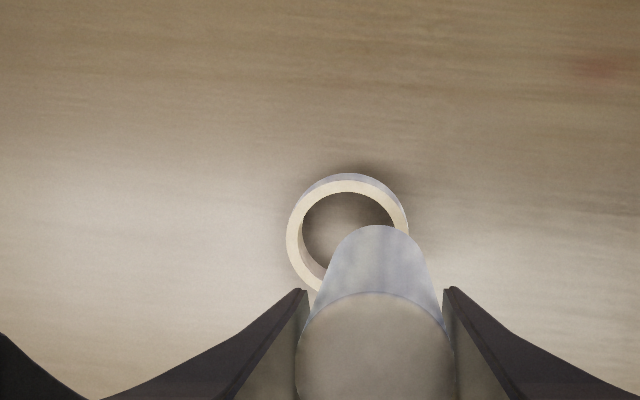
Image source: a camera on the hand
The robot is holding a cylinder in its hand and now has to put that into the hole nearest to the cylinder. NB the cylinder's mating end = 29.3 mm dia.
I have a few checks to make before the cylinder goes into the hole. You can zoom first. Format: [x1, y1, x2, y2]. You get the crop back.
[210, 50, 560, 400]
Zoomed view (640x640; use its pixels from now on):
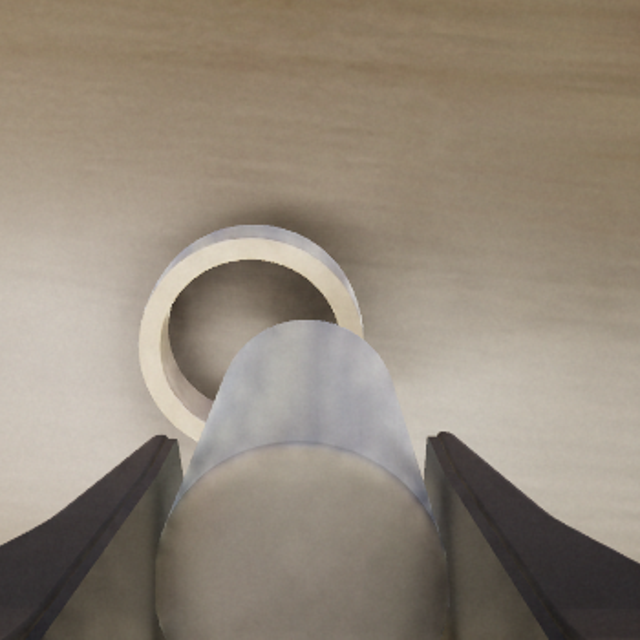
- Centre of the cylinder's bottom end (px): (307, 406)
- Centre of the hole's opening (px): (250, 348)
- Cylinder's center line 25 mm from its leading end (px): (306, 441)
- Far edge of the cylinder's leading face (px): (302, 491)
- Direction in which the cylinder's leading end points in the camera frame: [0.09, -0.11, 0.99]
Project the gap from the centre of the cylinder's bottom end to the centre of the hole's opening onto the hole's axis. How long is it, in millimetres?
Can't tell exactly when looking along the axis: about 0 to 25 mm. A side view would settle it.
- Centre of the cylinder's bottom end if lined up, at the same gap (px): (246, 375)
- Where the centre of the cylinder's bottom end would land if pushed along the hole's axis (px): (306, 376)
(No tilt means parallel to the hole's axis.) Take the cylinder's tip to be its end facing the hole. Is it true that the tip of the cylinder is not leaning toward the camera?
Yes
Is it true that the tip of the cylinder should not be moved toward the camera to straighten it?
No
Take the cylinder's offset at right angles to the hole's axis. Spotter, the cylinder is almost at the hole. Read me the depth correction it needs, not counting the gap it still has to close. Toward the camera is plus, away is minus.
+4.7 mm
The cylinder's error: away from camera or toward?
Away from the camera.
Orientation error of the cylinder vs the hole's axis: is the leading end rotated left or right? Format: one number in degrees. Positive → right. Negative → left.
1
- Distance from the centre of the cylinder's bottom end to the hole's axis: 11.3 mm
